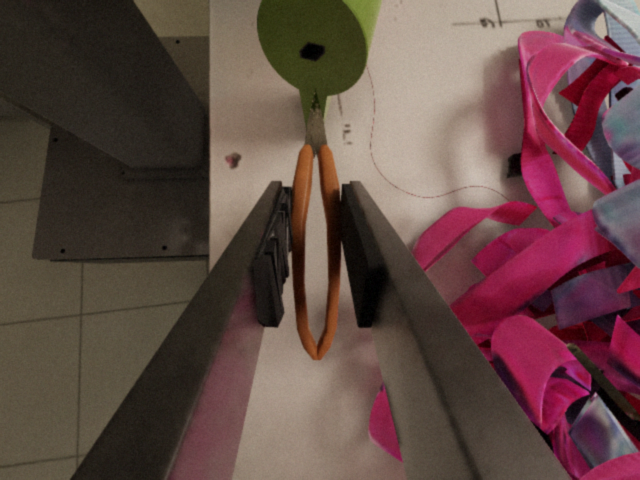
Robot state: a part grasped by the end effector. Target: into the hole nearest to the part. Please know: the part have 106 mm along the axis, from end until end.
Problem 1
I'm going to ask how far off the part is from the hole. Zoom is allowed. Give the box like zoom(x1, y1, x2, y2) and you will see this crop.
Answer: zoom(240, 0, 380, 140)
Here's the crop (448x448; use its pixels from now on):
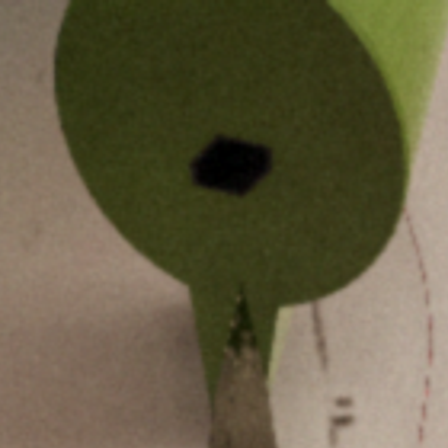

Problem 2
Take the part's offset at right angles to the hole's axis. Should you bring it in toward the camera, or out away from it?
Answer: In toward the camera

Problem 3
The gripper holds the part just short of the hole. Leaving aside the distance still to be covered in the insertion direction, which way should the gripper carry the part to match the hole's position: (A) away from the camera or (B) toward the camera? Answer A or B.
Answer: B

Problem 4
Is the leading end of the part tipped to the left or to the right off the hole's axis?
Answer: left
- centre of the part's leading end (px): (241, 287)
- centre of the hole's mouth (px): (230, 166)
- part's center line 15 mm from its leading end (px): (242, 392)
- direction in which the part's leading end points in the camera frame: [-0.01, -0.99, 0.14]
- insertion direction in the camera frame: [0.24, -0.96, 0.14]
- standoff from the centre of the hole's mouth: 11 mm
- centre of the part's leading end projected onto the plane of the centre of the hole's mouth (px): (260, 217)
